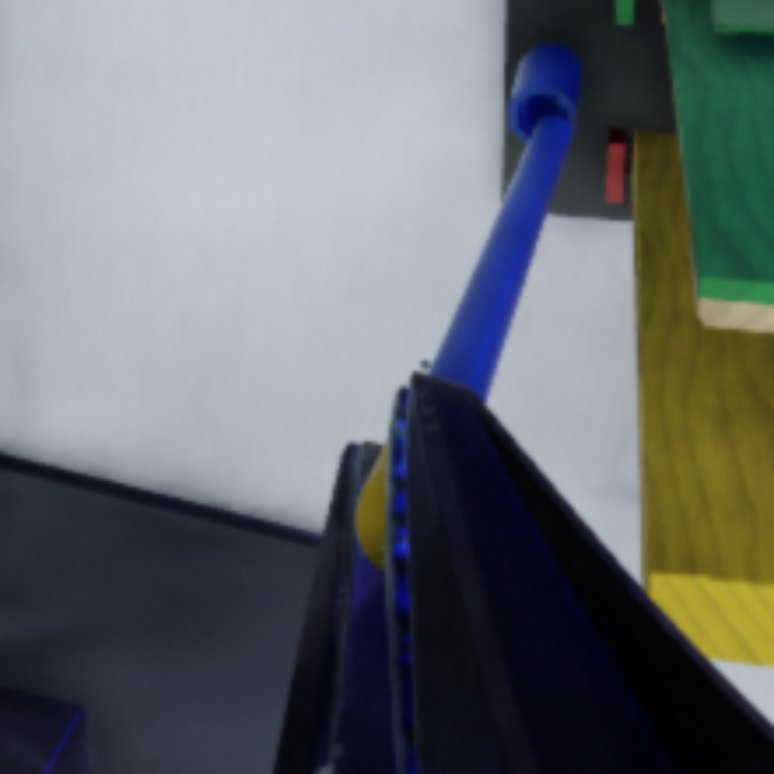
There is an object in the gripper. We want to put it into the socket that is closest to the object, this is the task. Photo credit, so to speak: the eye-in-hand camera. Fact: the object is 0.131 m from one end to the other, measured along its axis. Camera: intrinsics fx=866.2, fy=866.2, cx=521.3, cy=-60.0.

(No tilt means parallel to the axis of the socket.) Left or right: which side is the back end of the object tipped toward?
Left
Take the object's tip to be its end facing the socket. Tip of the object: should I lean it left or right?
Left.
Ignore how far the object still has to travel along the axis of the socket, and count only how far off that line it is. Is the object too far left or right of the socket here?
right
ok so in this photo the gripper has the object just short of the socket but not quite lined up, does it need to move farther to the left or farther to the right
farther to the left
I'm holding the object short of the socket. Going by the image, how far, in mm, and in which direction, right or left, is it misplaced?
3.8 mm, right
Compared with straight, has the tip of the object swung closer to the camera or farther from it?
farther
